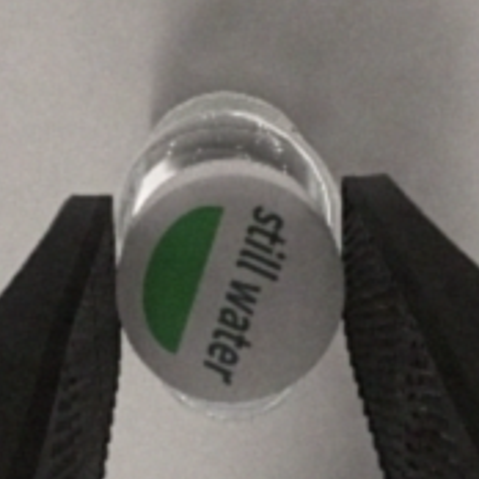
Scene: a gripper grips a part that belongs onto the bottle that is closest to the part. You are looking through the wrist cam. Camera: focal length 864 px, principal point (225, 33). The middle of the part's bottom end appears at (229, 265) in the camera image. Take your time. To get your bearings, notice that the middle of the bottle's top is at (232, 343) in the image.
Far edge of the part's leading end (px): (234, 372)
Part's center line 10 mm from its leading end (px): (230, 286)
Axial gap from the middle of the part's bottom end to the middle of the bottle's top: 11.6 mm
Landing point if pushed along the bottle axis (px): (228, 246)
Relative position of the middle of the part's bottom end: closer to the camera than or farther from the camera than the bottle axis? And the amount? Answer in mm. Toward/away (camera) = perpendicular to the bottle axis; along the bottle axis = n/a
Closer, 15.4 mm
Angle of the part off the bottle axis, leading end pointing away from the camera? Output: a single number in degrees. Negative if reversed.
-1
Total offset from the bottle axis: 15.4 mm
